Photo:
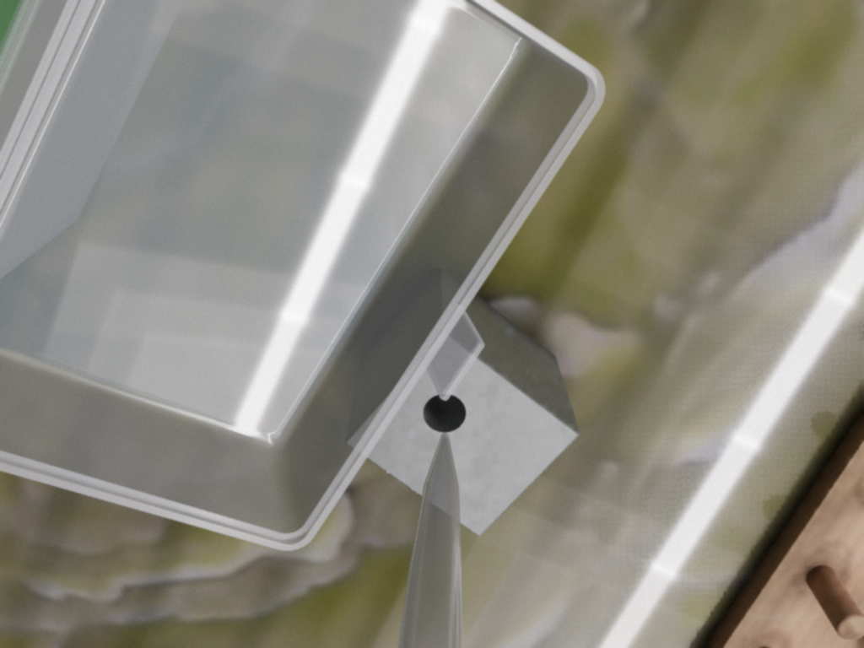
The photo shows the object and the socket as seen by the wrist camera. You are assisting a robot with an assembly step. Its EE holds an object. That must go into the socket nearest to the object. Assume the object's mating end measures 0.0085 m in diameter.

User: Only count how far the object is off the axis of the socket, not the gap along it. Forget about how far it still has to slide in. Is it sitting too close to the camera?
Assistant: No

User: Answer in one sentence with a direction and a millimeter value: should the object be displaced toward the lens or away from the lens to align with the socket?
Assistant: It should be displaced 6 mm toward the lens.

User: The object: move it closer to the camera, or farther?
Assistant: Closer

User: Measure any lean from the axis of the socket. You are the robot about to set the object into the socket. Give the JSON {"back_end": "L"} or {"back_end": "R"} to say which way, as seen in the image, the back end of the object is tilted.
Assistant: {"back_end": "L"}

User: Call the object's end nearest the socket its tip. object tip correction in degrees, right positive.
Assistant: -2

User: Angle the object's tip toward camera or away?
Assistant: toward
